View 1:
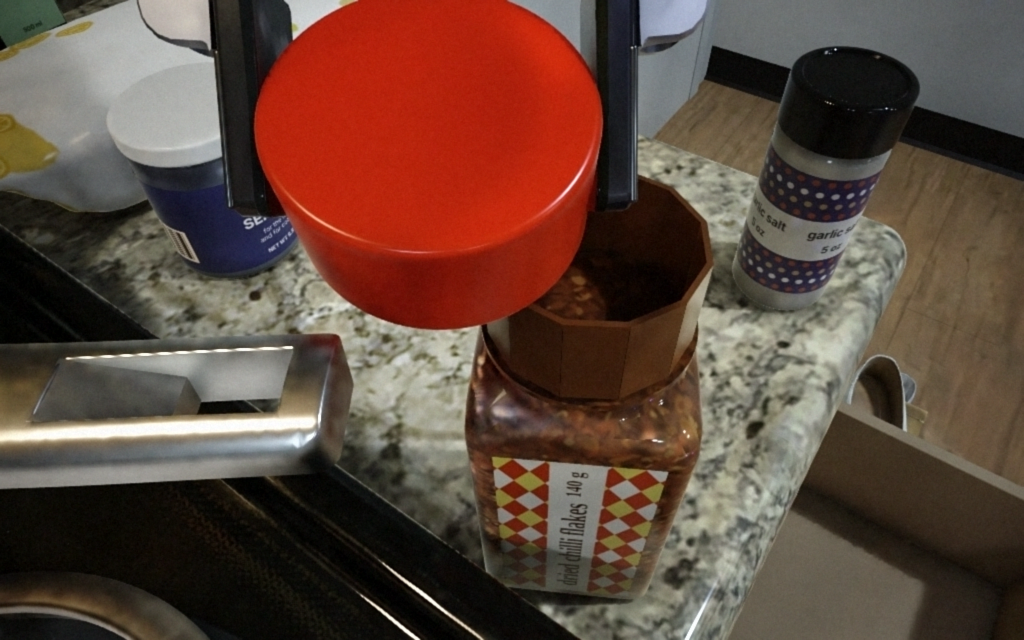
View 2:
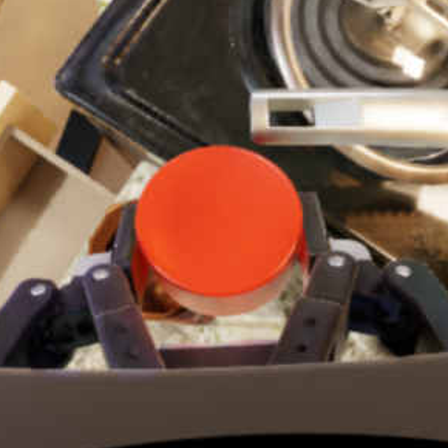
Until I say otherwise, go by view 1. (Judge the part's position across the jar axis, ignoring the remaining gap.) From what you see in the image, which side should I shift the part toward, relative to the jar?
The right
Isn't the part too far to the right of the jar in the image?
No
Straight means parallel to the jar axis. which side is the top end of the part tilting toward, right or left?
right
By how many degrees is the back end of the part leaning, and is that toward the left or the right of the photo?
2°, toward the right.
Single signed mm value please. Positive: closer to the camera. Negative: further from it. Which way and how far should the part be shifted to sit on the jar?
-3.4
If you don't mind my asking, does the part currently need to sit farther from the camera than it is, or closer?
farther
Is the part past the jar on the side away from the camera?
No
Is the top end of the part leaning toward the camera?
Yes
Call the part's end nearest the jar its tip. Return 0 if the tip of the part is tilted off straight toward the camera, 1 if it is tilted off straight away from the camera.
1
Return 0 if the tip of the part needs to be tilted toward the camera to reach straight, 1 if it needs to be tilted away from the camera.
0
